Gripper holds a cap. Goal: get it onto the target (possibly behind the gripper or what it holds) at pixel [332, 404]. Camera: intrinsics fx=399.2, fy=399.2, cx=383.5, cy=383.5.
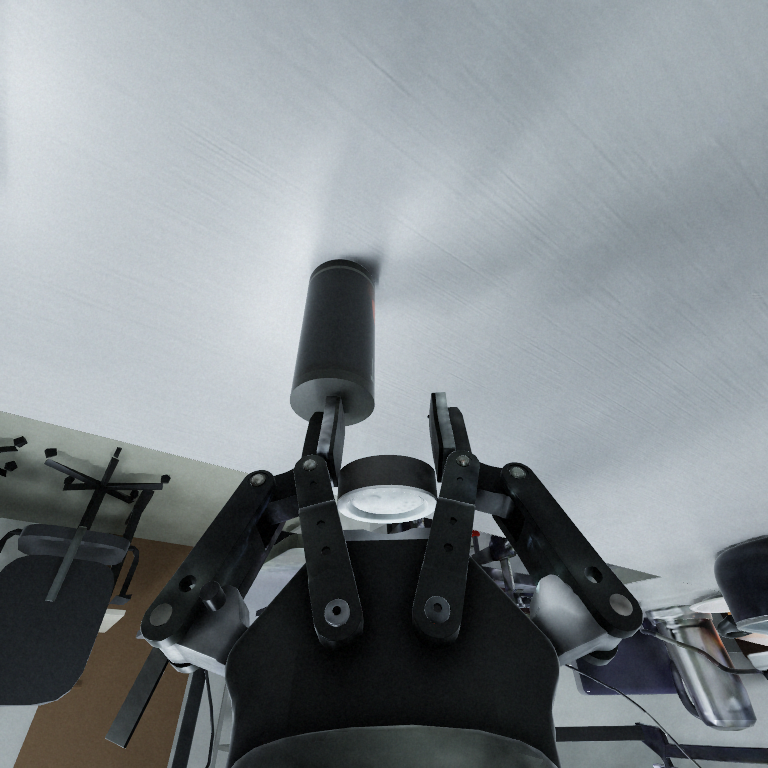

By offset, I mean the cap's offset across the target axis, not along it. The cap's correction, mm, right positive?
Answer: -25.3 mm
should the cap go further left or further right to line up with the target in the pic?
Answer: further left
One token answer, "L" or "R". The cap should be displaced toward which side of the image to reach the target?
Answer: L
